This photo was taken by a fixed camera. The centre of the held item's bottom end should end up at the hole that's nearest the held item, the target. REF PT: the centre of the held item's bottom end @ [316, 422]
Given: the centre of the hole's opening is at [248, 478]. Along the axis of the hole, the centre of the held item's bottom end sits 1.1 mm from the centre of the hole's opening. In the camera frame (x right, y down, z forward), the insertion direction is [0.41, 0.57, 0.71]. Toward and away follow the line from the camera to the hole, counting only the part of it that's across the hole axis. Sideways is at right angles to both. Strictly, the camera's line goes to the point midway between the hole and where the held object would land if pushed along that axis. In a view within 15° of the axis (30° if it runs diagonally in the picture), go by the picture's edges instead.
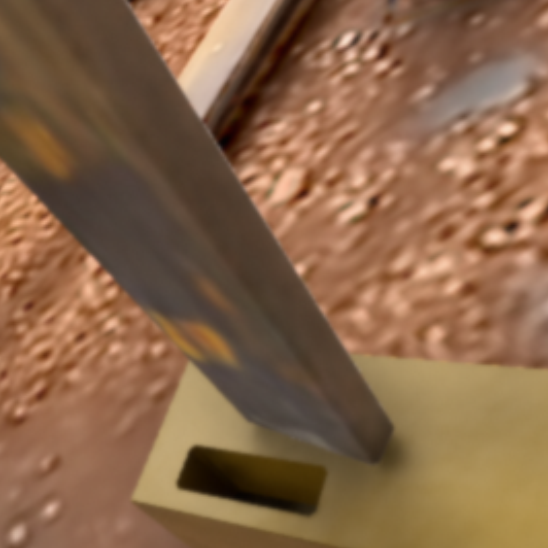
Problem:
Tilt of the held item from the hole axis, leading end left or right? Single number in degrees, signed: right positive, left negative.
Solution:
+1.7
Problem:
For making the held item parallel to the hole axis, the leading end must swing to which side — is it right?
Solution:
no
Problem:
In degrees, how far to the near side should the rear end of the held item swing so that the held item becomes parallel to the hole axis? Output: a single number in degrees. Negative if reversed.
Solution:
-0.9
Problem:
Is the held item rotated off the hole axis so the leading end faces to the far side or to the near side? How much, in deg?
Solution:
far side, 0.9 degrees
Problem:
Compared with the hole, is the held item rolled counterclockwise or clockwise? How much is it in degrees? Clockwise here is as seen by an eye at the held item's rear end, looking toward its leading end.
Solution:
clockwise, 10.2 degrees
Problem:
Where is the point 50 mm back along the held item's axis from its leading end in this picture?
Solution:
[116, 170]
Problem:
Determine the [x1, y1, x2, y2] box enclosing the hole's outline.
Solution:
[173, 444, 329, 517]
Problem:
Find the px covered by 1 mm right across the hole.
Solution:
7.5
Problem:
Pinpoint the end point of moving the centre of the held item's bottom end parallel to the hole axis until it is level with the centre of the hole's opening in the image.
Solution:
[319, 425]
